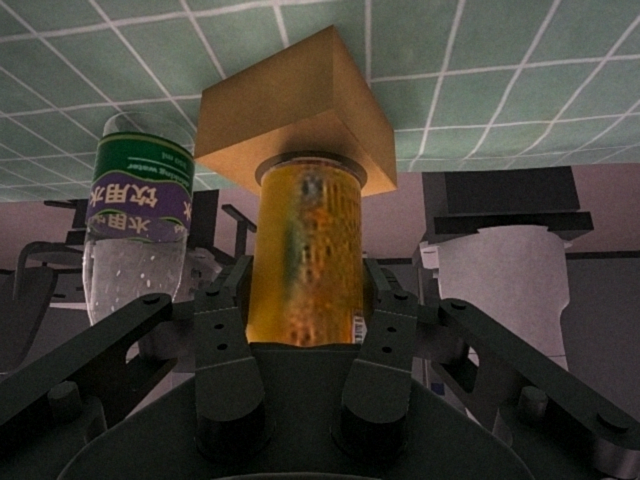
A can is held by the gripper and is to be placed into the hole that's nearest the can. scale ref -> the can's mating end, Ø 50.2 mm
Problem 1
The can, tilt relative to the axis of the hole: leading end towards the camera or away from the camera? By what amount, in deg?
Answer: away, 1°
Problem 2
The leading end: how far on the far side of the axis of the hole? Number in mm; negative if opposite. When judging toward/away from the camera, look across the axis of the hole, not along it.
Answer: -27.1
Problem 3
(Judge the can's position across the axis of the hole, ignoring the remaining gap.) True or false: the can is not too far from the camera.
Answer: True
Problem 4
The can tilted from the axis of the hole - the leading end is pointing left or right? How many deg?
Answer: right, 1°
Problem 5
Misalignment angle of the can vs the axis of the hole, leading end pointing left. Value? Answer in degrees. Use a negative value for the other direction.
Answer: -1
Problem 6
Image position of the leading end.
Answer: (311, 185)
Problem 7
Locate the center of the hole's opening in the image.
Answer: (311, 180)
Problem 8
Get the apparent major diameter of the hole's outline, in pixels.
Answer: 91 px
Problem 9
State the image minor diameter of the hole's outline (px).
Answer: 42 px
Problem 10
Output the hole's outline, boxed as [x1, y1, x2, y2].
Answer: [265, 156, 356, 198]
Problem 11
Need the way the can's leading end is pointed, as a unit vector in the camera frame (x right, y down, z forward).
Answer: [0.03, -0.96, 0.29]
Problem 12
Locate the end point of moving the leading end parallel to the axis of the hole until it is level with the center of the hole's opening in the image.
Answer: (312, 156)
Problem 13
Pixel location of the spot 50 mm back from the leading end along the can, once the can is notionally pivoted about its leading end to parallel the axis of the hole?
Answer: (309, 284)
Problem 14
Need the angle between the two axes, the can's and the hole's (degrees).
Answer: 1°
